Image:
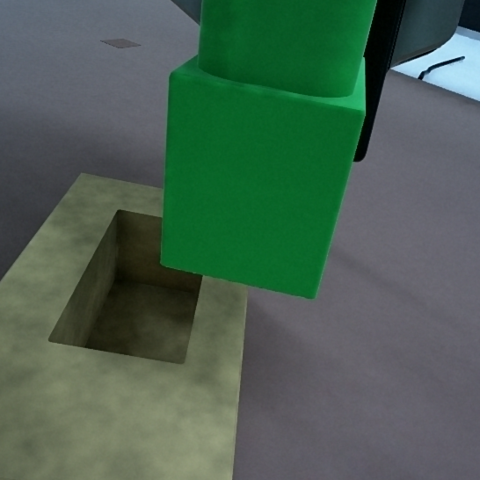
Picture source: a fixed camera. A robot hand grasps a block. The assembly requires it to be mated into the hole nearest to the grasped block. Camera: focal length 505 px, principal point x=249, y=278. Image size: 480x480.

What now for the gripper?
Tilt the block's top 3° to the right, pivoting on its leading end. Twist it 8° anticlockwise, as seen from its top. Move the block 27.9 mm to the left and 6.7 mm further from the camera. Then slide it straight in.

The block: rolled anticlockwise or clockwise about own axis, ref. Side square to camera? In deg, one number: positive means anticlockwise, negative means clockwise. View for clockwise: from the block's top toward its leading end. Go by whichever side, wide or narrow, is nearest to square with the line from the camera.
-5

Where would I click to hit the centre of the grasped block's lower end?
x=262, y=213

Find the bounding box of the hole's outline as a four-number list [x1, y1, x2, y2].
[46, 209, 213, 365]

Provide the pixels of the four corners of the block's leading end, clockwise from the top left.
x=228, y=156, x=332, y=177, x=315, y=301, x=158, y=266

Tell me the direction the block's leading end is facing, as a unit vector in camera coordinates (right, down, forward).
[-0.14, 0.81, 0.57]

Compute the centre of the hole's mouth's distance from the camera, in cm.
14.7 cm

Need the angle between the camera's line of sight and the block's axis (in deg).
63°

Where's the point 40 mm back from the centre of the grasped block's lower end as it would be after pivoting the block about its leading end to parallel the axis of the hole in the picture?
x=304, y=40

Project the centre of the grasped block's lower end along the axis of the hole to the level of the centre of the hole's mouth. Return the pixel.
x=241, y=303
